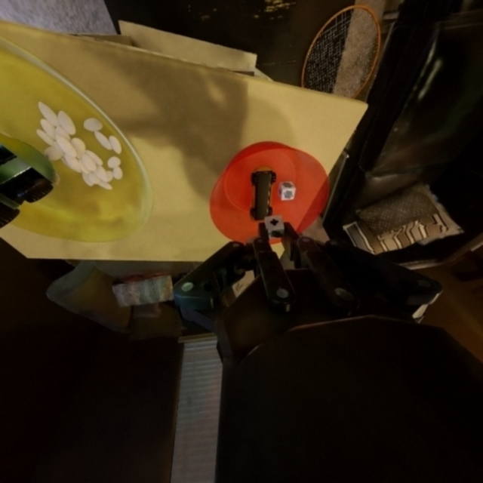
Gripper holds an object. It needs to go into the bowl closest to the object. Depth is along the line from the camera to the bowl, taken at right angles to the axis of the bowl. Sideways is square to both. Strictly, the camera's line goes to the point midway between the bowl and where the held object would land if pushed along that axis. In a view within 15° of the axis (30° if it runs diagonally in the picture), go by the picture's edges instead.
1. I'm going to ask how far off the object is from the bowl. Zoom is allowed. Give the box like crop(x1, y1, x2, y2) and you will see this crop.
crop(130, 70, 370, 310)
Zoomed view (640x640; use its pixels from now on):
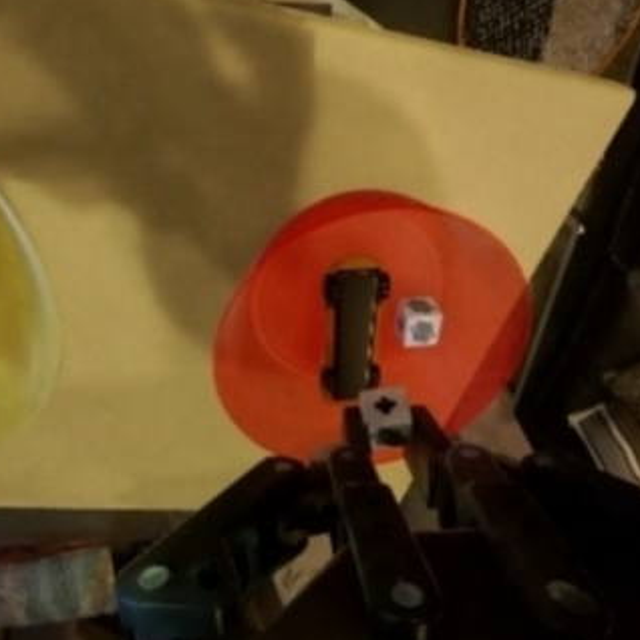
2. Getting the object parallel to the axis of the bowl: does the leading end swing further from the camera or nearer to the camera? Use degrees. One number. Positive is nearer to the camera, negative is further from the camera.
-8
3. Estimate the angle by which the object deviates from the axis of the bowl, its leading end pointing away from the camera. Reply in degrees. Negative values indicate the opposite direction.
-8
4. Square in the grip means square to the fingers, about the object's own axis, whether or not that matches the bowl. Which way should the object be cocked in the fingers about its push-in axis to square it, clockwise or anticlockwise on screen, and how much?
clockwise, 9°
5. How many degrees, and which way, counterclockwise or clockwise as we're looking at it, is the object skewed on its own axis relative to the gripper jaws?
9 degrees counterclockwise
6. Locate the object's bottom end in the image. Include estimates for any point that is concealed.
[381, 400]
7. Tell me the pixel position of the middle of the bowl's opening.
[370, 370]
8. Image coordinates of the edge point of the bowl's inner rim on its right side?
[527, 314]
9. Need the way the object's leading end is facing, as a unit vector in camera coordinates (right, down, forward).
[-0.03, -0.87, 0.50]
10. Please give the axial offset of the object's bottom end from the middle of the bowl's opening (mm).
17
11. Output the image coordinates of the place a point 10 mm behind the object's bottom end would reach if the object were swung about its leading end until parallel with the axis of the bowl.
[388, 420]
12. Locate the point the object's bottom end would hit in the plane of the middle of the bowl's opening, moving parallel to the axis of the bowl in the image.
[372, 370]
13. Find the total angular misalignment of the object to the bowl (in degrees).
11
